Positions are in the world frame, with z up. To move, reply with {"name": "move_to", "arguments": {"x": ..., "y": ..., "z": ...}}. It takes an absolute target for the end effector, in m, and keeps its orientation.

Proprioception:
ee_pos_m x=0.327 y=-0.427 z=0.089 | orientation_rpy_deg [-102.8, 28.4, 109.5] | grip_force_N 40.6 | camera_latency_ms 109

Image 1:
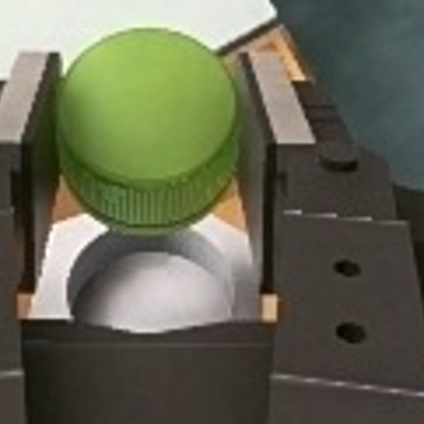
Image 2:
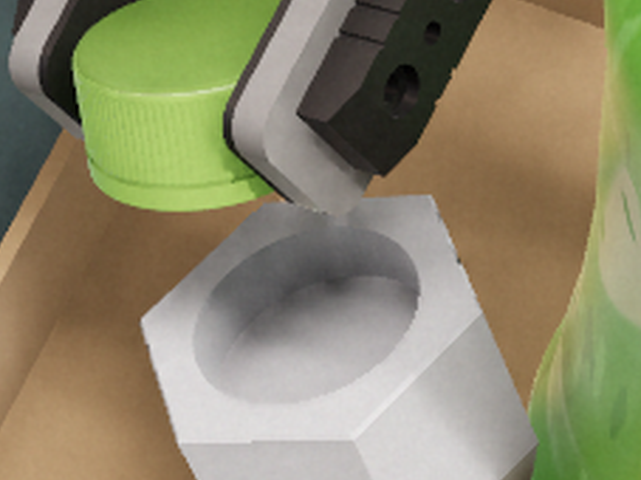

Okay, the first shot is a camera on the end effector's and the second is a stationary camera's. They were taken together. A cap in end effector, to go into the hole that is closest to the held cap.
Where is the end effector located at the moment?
x=0.327 y=-0.427 z=0.089
